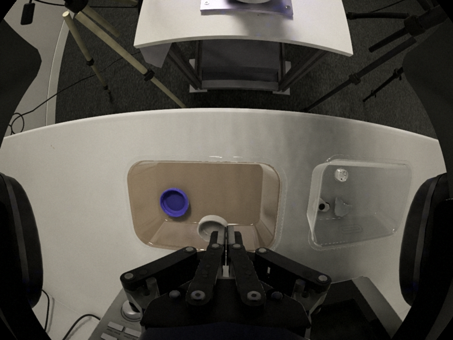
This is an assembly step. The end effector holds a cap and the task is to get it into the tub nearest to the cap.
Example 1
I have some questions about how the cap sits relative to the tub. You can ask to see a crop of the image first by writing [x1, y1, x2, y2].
[110, 60, 390, 340]
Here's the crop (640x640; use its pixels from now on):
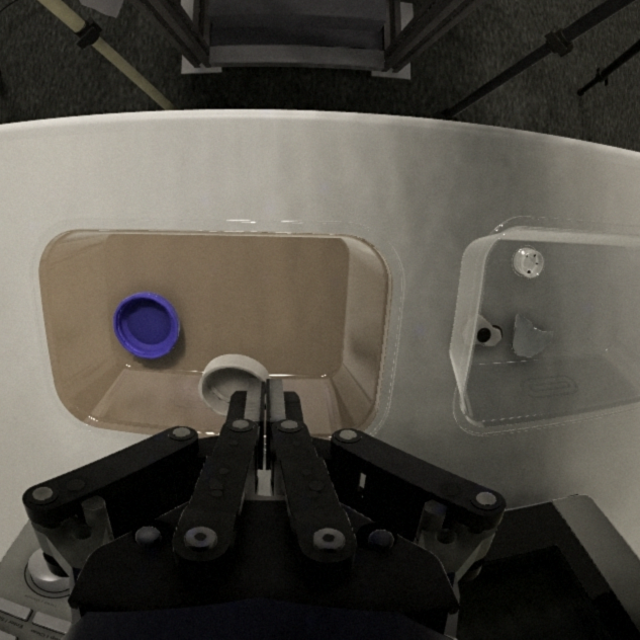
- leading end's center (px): [237, 381]
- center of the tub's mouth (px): [203, 347]
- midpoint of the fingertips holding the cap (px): [265, 399]
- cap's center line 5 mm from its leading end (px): [235, 388]
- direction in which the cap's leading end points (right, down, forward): [0.10, -0.37, 0.92]
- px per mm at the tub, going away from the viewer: 2.0
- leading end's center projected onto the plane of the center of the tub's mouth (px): [238, 374]
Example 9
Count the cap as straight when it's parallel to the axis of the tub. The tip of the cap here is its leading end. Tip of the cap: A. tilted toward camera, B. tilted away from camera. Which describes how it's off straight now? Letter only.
A
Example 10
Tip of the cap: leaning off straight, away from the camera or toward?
Toward
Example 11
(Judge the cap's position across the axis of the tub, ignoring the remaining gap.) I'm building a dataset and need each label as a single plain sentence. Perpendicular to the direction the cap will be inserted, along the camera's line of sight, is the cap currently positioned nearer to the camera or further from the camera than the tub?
It is positioned further from the camera.
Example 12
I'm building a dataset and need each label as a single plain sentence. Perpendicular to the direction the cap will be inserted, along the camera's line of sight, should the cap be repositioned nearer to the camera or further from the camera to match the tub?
It should be repositioned nearer to the camera.
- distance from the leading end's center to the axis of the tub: 20 mm
